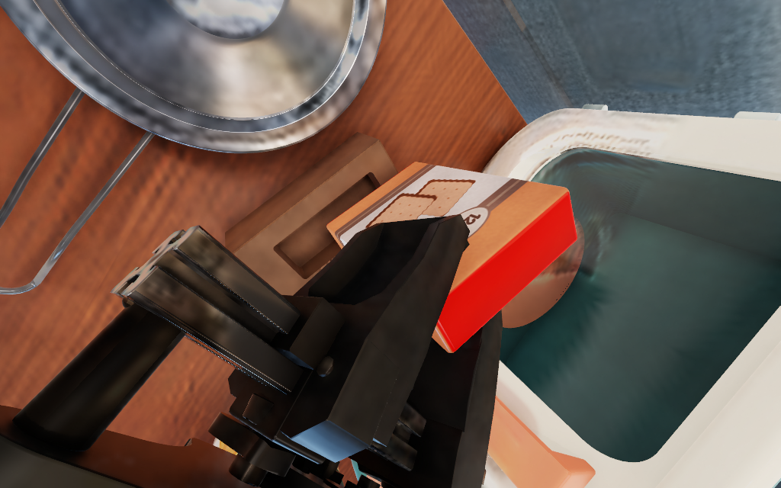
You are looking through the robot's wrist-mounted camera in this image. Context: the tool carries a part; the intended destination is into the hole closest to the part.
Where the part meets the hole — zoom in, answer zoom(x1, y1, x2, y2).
zoom(180, 70, 530, 420)
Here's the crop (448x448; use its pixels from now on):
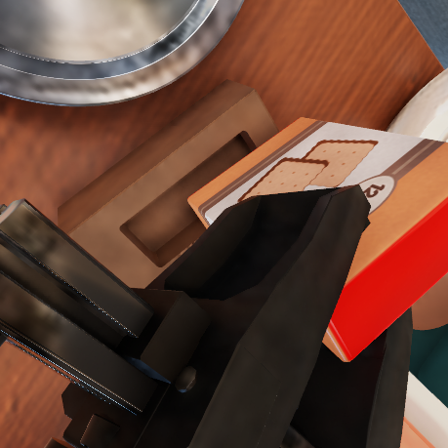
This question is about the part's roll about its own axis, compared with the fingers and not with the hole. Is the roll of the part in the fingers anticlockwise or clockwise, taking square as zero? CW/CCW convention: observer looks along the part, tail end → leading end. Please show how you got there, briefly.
Across its leading end, its midline runs from [199, 218] to [310, 137]
Square in the fingers, that would run from [203, 224] to [306, 131]
So it's rolled about 6° clockwise
=> clockwise
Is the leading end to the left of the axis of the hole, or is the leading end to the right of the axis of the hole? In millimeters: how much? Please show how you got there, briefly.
Leading end at [256, 176], hole at [201, 200]
Gap along the axis ≈ 4.2 mm
Pushed straight in, it lands at [251, 172]
Its miss has a component of 52.1 px to the right
Scale that way ≈ 2.81 px/mm
Offset = 52.1 / 2.81 = 18.5 mm
=> right, 18.5 mm
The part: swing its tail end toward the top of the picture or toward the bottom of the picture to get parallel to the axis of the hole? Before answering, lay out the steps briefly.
Leading end at [256, 176]
50 mm back along its center line: [349, 221]
If it were straight, that would be at [340, 241]
The difference has a component of 18.2 px toward the top of the picture
At about 3.76 px/mm, that's 18.2 / 3.76 = 4.8 mm
Its tail end leans asin(4.8 / 50) = 6° that way, so its leading end points toward the bottom of the picture
=> down
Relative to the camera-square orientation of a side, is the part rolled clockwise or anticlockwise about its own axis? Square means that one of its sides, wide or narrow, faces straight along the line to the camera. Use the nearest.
clockwise
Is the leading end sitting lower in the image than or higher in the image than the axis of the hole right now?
higher
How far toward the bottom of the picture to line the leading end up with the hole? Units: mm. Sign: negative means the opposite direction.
7.1
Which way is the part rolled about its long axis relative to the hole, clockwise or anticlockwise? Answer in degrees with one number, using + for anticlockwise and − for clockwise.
-5
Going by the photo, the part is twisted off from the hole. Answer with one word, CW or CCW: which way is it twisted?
CW
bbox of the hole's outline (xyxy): [117, 128, 275, 269]
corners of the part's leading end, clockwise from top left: [184, 197], [300, 115], [319, 158], [212, 238]
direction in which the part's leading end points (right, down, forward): [-0.46, -0.30, 0.83]
